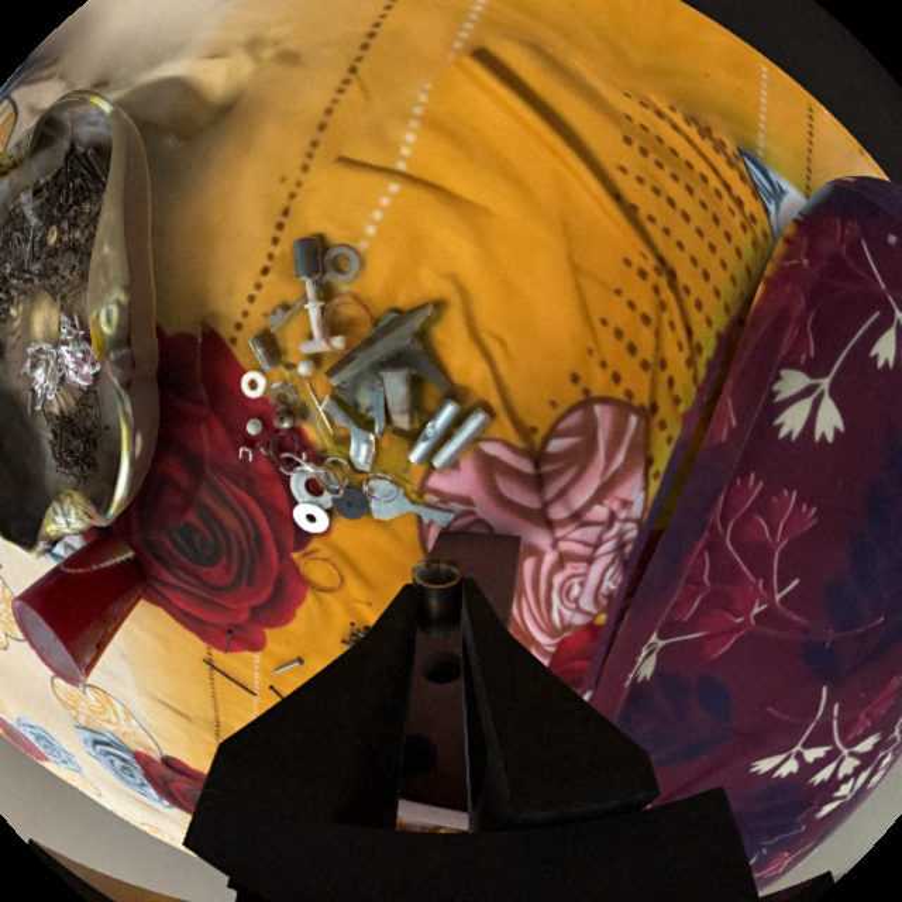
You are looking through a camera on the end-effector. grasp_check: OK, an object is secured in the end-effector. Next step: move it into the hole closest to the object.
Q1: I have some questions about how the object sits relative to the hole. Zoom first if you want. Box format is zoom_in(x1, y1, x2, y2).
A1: zoom_in(360, 530, 560, 730)
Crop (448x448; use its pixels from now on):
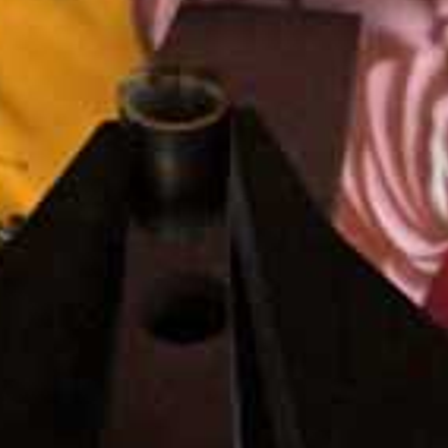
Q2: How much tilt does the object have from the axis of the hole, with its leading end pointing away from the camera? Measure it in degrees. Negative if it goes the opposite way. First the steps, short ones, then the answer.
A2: If it were straight, the object would be seen about 46° from end-on
It's seen about 44° from end-on
Its back end leans 46 - 44 = 2° towards the camera, so its leading end points away from the camera
So: 2
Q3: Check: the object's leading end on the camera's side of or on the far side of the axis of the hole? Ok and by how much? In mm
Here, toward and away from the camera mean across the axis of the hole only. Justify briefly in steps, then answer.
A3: Leading end at (178, 202), hole at (185, 305)
Gap along the axis ≈ 29.0 mm
Pushed straight in, it lands at (186, 328)
Its miss has a component of 22.5 px towards the camera
Scale that way ≈ 4.65 px/mm
Offset = 22.5 / 4.65 = 4.8 mm
So: 4.8 mm to the camera's side
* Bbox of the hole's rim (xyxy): [136, 270, 234, 343]
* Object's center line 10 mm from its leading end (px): (177, 150)
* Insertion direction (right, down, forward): [0.03, 0.94, 0.34]
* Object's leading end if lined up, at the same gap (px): (177, 179)
